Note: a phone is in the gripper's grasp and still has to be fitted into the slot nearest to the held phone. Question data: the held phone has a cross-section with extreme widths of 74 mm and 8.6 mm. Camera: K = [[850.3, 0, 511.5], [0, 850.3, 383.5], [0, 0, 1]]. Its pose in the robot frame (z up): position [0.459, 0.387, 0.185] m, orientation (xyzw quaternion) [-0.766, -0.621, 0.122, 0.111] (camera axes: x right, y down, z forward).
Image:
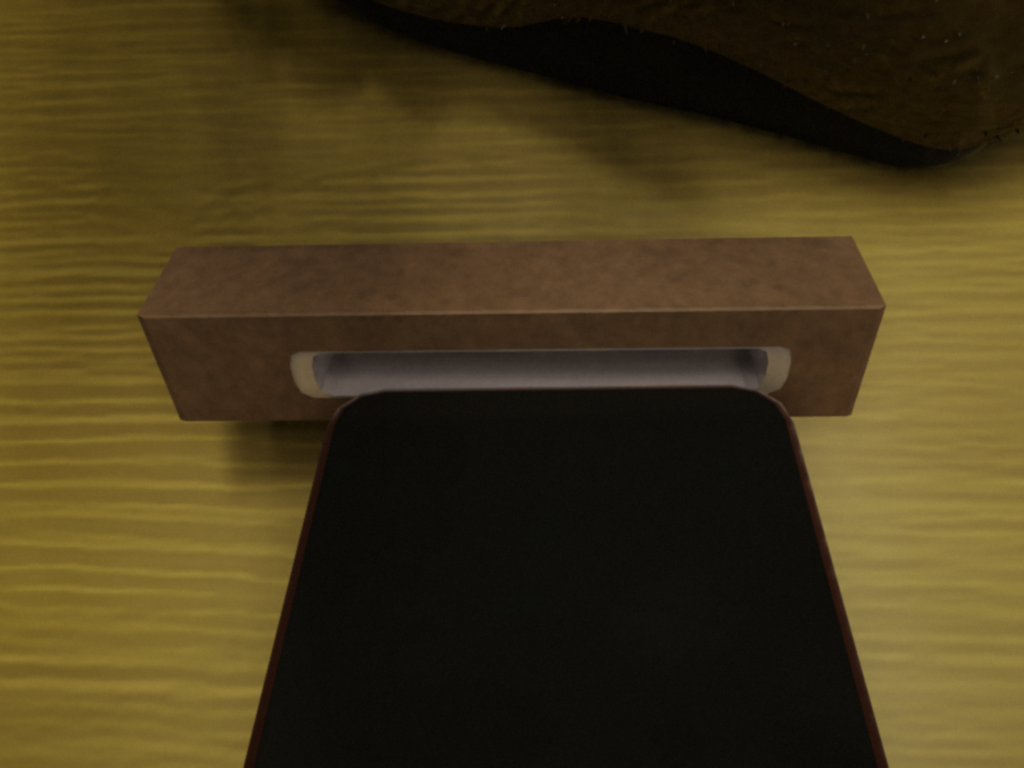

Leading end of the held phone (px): (556, 399)
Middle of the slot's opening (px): (537, 373)
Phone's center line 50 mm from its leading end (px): (559, 688)
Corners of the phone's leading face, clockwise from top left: (357, 385), (760, 379), (752, 413), (365, 417)
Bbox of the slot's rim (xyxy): [308, 348, 771, 396]
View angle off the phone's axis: 46°
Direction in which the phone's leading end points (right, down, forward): [0.03, -0.71, 0.70]
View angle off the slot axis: 41°
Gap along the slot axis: 0.0023 m
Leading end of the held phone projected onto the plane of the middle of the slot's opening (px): (556, 389)
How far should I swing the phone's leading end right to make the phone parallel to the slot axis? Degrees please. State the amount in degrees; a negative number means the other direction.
0
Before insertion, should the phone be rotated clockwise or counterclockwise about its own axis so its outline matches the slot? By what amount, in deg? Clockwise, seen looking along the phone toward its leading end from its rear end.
Clockwise, 1°
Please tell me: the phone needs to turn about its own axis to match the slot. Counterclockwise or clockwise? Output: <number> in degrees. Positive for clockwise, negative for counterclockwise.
1
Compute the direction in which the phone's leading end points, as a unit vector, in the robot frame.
[-0.88, 0.19, -0.44]
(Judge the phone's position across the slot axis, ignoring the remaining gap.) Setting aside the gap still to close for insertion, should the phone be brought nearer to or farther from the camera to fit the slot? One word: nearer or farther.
nearer
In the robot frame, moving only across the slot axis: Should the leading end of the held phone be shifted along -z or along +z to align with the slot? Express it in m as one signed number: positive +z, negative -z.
0.0033
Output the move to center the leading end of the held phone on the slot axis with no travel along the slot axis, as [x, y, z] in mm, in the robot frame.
[-2.4, -2.6, 3.3]
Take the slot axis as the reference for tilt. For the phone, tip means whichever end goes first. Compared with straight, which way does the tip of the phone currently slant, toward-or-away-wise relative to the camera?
Toward the camera
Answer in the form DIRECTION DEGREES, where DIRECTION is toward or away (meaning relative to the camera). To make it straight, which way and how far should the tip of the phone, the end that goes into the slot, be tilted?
away 3
